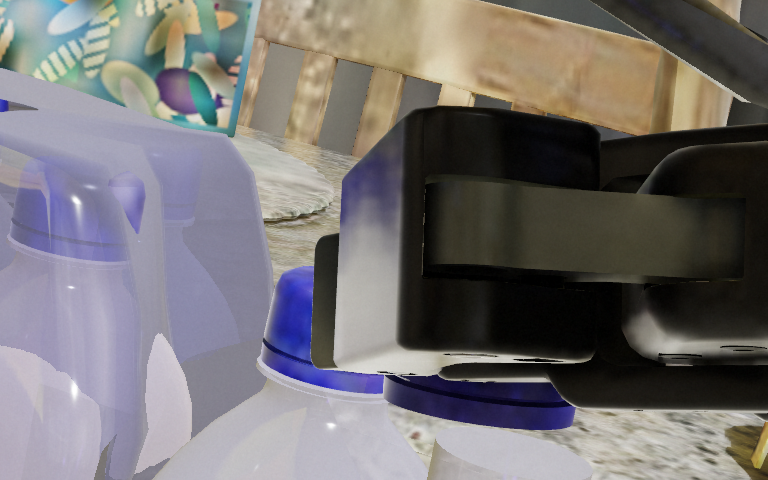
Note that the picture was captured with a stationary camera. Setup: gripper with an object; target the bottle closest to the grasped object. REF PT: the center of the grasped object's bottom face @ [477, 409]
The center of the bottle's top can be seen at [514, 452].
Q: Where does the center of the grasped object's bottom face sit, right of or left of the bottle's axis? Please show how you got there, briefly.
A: Leading end at [477, 409], bottle at [514, 452]
Gap along the axis ≈ 6.8 mm
Pushed straight on, it lands at [468, 450]
Its miss has a component of 45.6 px left
Scale that way ≈ 6.23 px/mm
Offset = 45.6 / 6.23 = 7.3 mm
Final answer: left

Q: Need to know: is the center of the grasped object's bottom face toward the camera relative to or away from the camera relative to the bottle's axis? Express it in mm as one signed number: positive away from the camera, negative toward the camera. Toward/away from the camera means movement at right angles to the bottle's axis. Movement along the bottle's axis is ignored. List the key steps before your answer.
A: Leading end at [477, 409], bottle at [514, 452]
Gap along the axis ≈ 6.8 mm
Pushed straight on, it lands at [468, 450]
Its miss has a component of 8.4 px toward the camera
Scale that way ≈ 1.63 px/mm
Offset = 8.4 / 1.63 = 5.2 mm
Final answer: -5.2

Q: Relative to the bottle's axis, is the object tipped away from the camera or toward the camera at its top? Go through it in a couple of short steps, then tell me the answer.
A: If it were straight, the object would be seen about 76° from end-on
It's seen about 81° from end-on
Its top leans 81 - 76 = 5° away from the camera, so its leading end points toward the camera
Final answer: away
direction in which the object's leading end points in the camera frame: [-0.15, 0.99, 0.08]
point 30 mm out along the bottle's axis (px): [555, 275]
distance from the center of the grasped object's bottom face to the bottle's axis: 8.9 mm
